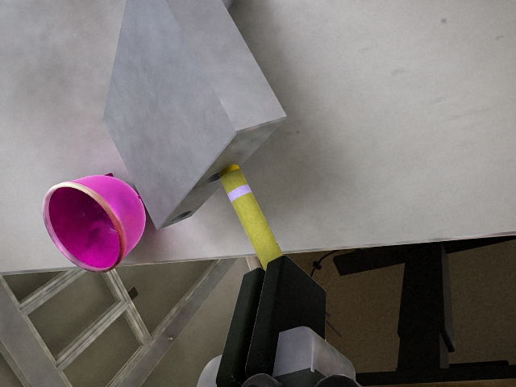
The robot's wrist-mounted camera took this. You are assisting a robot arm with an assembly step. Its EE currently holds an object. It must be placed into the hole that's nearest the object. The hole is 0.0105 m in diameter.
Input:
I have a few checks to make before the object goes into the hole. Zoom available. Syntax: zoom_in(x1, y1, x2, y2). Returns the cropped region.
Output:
zoom_in(170, 120, 290, 240)
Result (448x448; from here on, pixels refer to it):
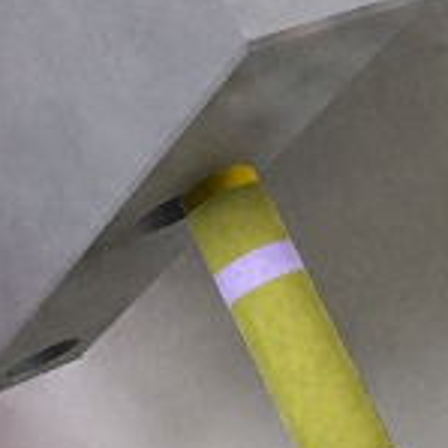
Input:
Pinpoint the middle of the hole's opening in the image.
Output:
(177, 208)
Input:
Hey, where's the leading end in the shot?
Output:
(215, 182)
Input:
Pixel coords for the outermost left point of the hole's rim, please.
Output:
(129, 234)
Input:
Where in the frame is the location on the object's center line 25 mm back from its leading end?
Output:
(334, 425)
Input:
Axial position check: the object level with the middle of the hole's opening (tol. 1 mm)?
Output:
Yes
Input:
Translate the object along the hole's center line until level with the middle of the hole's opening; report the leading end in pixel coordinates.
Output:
(212, 178)
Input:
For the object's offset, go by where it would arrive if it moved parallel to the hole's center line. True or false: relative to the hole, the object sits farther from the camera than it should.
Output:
False
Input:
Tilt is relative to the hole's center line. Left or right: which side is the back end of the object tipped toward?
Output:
Left
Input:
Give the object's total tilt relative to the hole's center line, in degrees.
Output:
2.3°
